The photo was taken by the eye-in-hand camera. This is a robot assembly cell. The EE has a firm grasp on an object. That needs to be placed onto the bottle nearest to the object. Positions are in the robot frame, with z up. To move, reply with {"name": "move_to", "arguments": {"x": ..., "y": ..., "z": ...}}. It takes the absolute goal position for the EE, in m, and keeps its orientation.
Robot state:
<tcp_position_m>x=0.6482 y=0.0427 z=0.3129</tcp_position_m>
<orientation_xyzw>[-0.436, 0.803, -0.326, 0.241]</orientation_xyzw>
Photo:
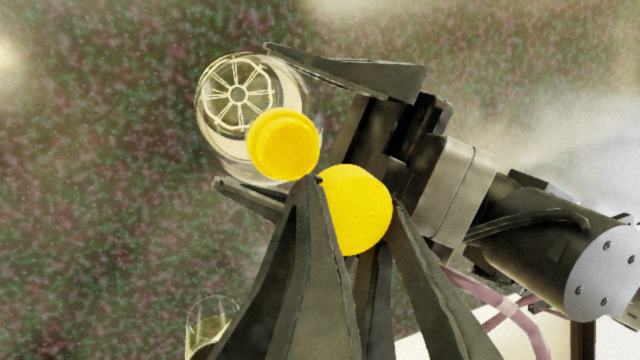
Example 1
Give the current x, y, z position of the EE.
x=0.6482 y=0.0427 z=0.3129
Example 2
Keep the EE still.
{"name": "move_to", "arguments": {"x": 0.6482, "y": 0.0427, "z": 0.3129}}
